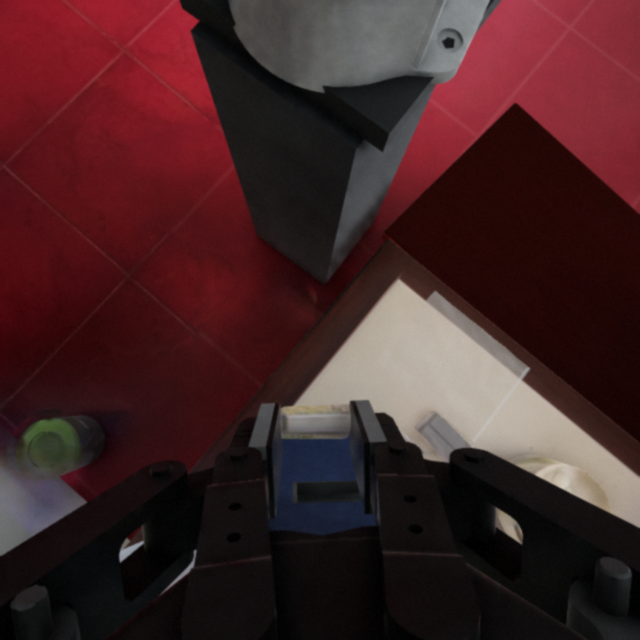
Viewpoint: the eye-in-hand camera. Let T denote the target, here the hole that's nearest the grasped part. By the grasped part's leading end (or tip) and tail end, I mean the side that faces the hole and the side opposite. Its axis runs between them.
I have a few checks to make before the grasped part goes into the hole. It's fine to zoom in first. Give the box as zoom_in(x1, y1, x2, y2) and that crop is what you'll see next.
zoom_in(250, 360, 430, 540)
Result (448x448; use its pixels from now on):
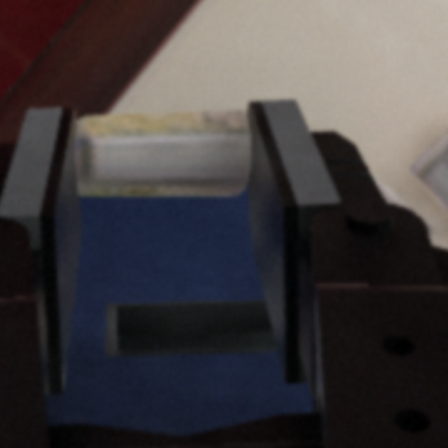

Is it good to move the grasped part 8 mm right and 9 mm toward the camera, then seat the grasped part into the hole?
No. That move goes the wrong way. Tilt the grasped part's tail end 2 degrees away from the camera, pivoting on its leading end. Move the grasped part 8 mm right and 9 mm away from the camera. Then push it straight in.

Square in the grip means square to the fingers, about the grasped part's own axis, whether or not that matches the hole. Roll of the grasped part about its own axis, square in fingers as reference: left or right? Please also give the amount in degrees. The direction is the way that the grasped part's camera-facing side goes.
right, 2 degrees
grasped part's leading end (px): [160, 187]
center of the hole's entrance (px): [208, 326]
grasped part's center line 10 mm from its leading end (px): [160, 132]
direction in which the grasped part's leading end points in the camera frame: [0.00, 0.91, 0.41]
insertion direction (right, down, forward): [-0.01, 0.93, 0.37]
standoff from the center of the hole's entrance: 34 mm
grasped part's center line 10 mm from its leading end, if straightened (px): [160, 130]
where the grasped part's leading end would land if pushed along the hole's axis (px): [160, 365]
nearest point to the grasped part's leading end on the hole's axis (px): [212, 154]
